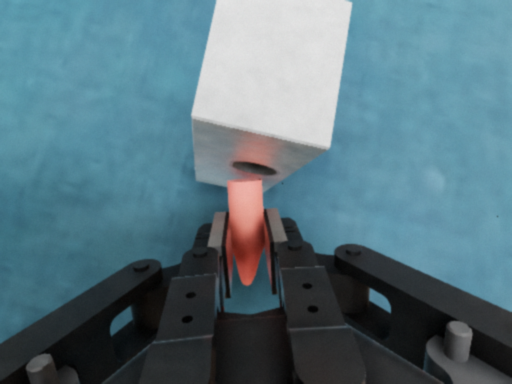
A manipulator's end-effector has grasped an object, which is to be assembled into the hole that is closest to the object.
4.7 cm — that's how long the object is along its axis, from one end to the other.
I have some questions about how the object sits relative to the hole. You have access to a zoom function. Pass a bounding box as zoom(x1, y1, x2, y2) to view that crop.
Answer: zoom(170, 110, 340, 280)
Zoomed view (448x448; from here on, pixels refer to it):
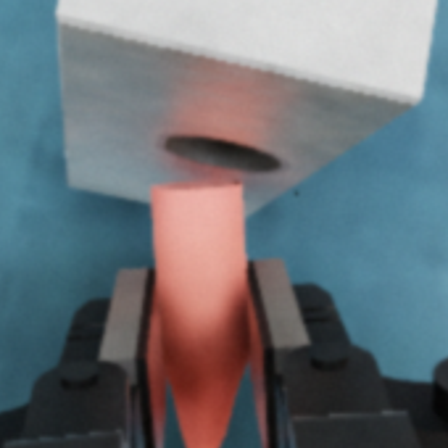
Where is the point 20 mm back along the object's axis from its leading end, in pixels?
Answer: (201, 302)
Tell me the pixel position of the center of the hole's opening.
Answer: (221, 154)
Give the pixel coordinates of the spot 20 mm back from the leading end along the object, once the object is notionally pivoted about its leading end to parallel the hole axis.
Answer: (172, 302)
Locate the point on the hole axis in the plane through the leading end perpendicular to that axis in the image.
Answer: (218, 173)
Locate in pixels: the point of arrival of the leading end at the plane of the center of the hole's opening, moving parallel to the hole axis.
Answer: (198, 167)
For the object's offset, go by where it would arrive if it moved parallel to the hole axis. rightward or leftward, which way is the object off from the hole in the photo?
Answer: leftward
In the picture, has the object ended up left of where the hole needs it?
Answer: Yes
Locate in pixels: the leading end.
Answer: (195, 184)
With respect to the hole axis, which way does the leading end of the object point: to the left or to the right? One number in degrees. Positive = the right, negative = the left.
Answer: -14
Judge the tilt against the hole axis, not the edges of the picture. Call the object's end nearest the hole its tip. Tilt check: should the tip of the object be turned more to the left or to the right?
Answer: right
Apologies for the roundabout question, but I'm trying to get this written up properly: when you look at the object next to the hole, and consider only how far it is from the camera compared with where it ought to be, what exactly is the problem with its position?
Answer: It's too far from the camera
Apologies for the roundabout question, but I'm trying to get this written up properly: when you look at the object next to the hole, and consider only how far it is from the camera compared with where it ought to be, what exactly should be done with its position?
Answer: Move it closer to the camera
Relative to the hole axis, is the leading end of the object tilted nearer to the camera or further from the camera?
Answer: Nearer
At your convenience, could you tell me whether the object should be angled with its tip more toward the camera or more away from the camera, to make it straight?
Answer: Away
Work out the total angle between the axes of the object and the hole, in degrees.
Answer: 21
